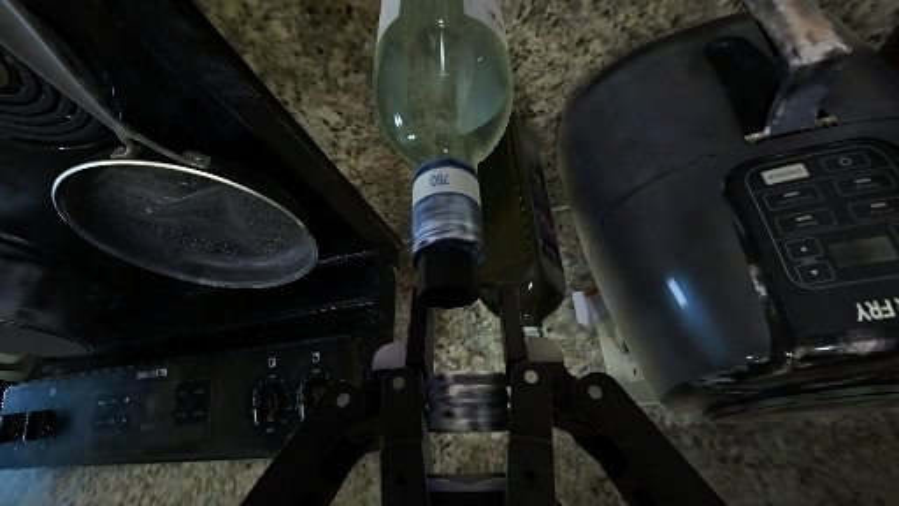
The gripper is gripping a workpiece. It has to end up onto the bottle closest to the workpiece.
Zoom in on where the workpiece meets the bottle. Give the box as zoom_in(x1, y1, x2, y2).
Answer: zoom_in(350, 250, 580, 480)
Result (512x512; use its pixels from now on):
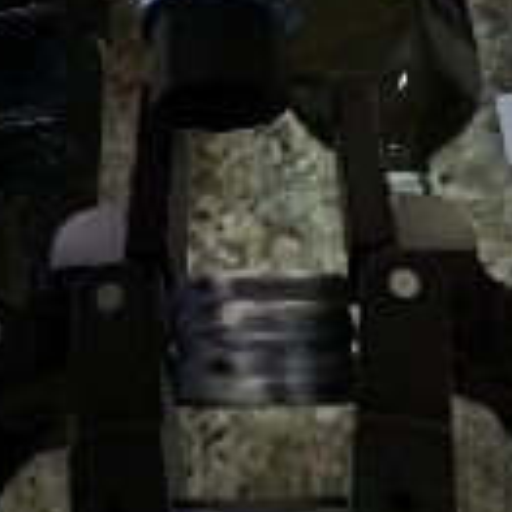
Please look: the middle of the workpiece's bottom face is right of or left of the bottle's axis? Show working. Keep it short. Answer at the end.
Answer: Leading end at (261, 283), bottle at (221, 106)
Gap along the axis ≈ 27.2 mm
Pushed straight on, it lands at (253, 128)
Its miss has a component of 30.5 px right
Scale that way ≈ 5.7 px/mm
Offset = 30.5 / 5.7 = 5.4 mm
=> right
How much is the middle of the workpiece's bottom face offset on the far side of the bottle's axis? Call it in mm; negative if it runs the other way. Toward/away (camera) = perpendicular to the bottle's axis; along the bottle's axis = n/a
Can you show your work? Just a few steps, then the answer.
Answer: Leading end at (261, 283), bottle at (221, 106)
Gap along the axis ≈ 27.2 mm
Pushed straight on, it lands at (253, 128)
Its miss has a component of 23.2 px farther from the camera
Scale that way ≈ 2.23 px/mm
Offset = 23.2 / 2.23 = 10.4 mm
=> +10.4
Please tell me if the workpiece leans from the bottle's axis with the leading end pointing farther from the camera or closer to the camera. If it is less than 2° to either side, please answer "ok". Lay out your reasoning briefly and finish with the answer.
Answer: If it were straight, the workpiece would be seen about 78° from end-on
It's seen about 82° from end-on
Its rear end leans 82 - 78 = 4° farther from the camera, so its leading end points closer to the camera
=> closer
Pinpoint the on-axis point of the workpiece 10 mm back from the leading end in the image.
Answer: (263, 348)
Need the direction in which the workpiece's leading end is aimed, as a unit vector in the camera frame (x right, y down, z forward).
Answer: [-0.02, -0.89, 0.45]
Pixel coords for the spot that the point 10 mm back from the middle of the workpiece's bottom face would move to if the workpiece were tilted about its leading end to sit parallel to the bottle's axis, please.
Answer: (264, 348)
